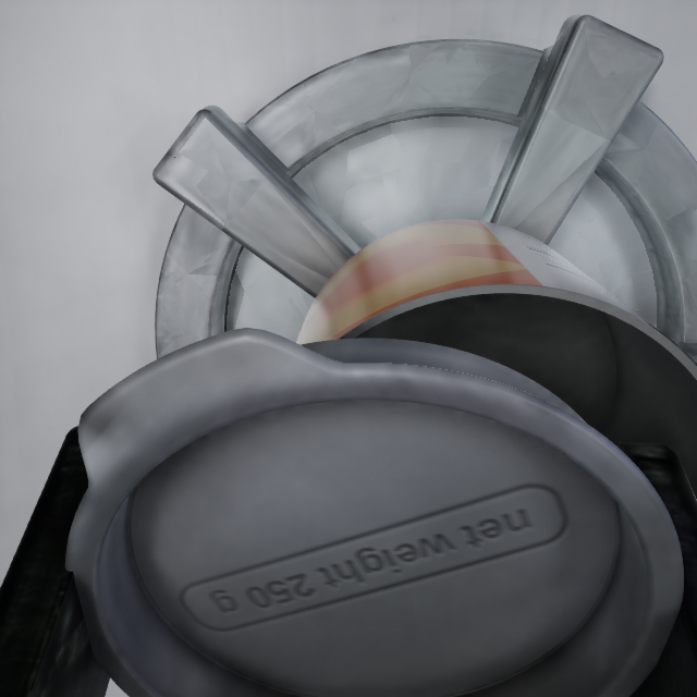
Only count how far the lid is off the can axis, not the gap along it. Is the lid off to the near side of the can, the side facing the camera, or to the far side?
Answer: near

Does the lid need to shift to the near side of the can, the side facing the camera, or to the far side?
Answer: far

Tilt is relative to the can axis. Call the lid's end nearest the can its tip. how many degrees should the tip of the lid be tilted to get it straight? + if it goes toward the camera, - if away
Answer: -13°

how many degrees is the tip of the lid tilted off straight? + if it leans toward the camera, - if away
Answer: +13°

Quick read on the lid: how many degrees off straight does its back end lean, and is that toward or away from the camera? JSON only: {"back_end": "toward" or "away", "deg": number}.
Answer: {"back_end": "away", "deg": 13}

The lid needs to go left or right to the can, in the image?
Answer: Right

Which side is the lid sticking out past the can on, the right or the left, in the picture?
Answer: left
